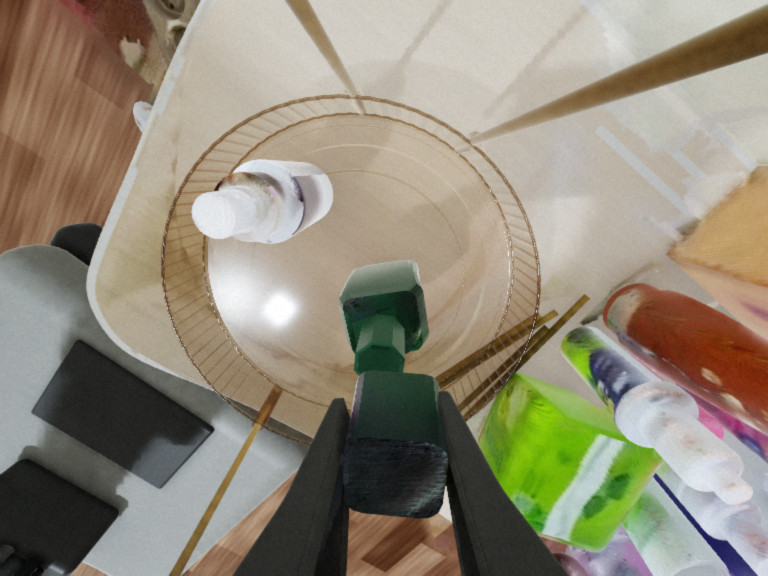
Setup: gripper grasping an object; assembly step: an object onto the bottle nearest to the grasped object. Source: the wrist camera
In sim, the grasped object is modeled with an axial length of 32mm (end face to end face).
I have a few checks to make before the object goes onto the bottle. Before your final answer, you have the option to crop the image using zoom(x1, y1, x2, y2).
zoom(280, 310, 540, 570)
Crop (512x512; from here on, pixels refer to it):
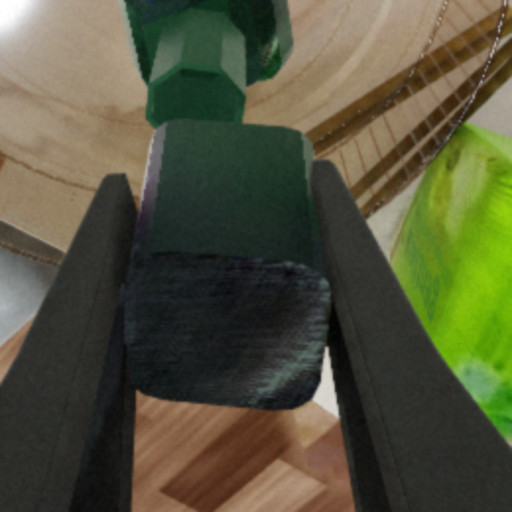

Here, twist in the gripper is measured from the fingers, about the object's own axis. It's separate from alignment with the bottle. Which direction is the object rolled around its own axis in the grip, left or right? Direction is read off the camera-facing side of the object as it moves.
Right

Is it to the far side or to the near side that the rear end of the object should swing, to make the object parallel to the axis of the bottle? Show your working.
If it were straight, the object would be seen about 40° from end-on
It's seen about 36° from end-on
Its rear end leans 40 - 36 = 4° to the near side, so its leading end points to the far side
Answer: Far side

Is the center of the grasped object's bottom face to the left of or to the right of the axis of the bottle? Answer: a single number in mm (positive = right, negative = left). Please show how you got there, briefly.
Leading end at (228, 191), bottle at (195, 107)
Gap along the axis ≈ 28.2 mm
Pushed straight on, it lands at (230, 106)
Its miss has a component of 34.9 px right
Scale that way ≈ 4.39 px/mm
Offset = 34.9 / 4.39 = 7.9 mm
Answer: +7.9

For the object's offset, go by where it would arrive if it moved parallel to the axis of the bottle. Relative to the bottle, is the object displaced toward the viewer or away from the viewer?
Toward the viewer
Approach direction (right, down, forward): [0.05, -0.34, 0.94]
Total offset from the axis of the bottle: 8.0 mm
